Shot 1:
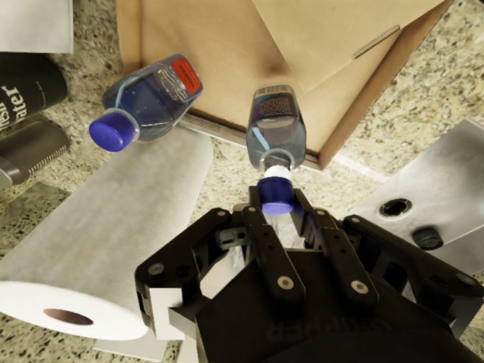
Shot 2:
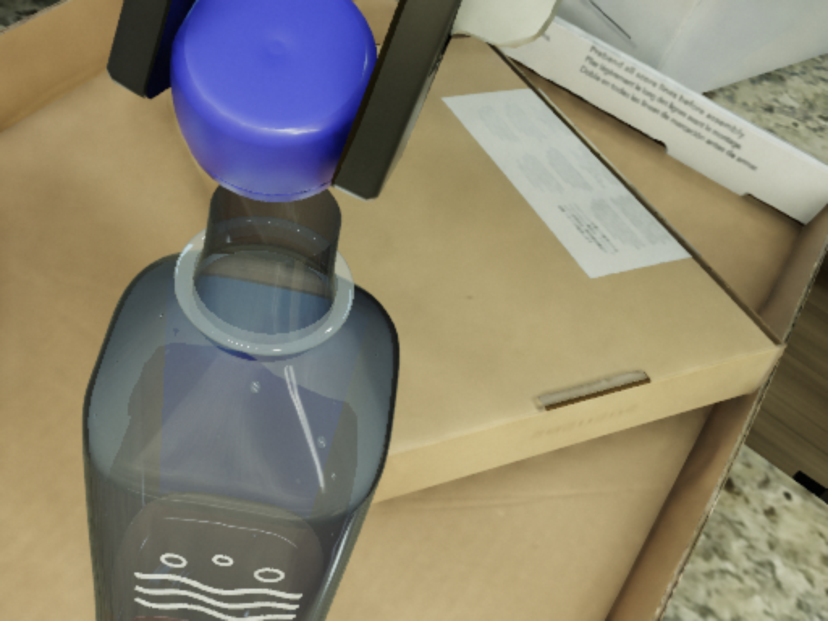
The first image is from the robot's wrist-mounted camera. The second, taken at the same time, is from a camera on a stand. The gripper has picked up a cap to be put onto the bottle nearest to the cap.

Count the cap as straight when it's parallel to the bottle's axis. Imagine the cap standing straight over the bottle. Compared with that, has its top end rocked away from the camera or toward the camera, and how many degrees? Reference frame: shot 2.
Toward the camera, 23 degrees.
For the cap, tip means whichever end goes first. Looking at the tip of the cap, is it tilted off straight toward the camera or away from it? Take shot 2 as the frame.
Away
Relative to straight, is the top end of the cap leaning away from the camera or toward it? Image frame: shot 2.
It leans 23 degrees toward the camera.
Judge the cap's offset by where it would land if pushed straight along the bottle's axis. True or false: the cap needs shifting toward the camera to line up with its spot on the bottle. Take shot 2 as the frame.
True
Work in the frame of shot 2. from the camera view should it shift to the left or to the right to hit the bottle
to the right
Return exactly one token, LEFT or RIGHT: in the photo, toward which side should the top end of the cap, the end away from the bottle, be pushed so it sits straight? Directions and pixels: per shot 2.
RIGHT
